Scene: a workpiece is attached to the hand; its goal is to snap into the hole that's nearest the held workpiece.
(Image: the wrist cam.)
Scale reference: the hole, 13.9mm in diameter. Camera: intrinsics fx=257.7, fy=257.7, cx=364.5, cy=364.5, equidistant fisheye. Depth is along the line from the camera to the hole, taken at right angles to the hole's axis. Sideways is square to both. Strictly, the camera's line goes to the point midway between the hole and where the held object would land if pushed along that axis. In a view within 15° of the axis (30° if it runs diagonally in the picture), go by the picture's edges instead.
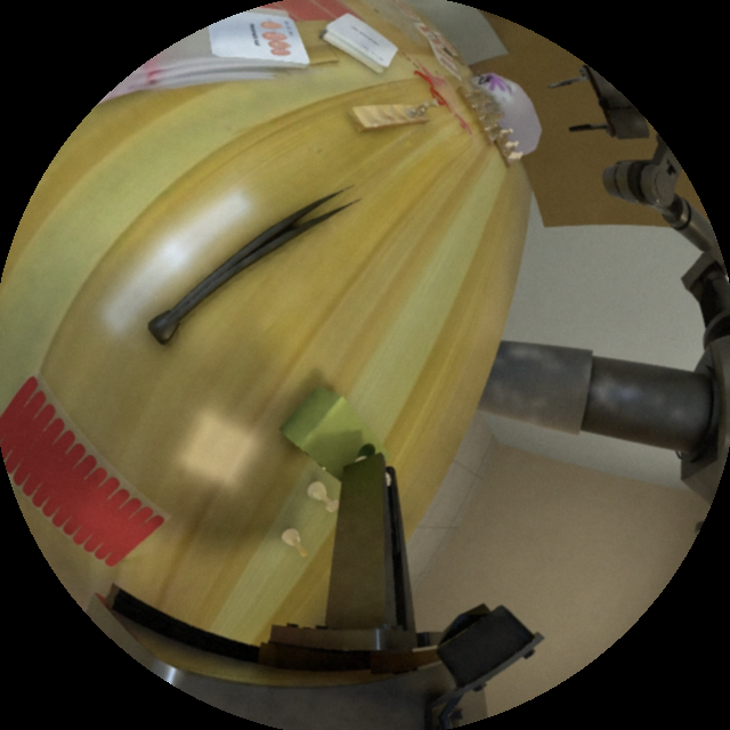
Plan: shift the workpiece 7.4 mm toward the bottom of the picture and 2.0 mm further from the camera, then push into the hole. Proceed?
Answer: No. That move goes the wrong way. Tilt the workpiece's back end 8° further from the camera, pivoting on its leading end. Shift the workpiece 7.4 mm toward the top of the picture and 2.0 mm further from the camera. Then slide it straight in.
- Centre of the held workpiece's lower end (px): [361, 466]
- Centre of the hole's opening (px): [366, 454]
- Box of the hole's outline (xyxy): [357, 443, 375, 464]
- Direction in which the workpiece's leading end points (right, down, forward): [-0.56, -0.04, 0.83]
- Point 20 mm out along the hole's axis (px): [390, 467]
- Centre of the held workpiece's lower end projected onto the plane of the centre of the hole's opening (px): [357, 463]
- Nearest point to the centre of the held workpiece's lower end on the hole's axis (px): [370, 456]
